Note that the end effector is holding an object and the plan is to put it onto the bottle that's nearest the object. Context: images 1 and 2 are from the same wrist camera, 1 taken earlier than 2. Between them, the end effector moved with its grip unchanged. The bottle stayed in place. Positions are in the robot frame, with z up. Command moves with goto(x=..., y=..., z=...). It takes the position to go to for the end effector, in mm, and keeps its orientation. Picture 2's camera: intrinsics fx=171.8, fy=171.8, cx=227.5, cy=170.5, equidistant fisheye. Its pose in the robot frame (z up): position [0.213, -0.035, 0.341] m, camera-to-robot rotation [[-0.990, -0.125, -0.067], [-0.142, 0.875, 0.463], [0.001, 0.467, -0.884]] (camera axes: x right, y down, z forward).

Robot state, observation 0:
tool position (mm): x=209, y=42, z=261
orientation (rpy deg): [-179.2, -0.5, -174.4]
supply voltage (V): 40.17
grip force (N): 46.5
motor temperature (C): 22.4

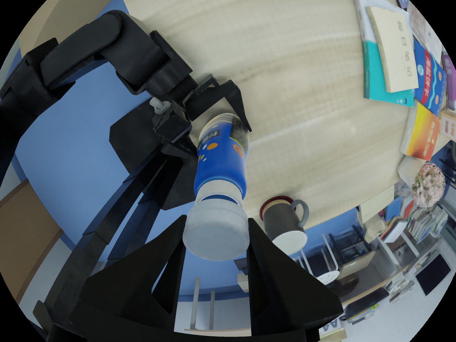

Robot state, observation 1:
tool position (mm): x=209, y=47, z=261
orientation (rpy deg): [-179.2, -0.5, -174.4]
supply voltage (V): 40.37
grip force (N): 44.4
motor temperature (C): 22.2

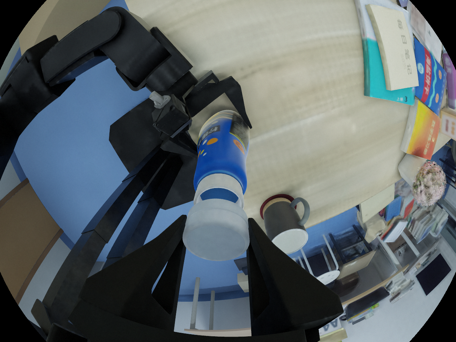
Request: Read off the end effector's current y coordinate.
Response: 47 mm

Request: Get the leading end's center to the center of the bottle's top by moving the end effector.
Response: goto(x=209, y=39, z=254)
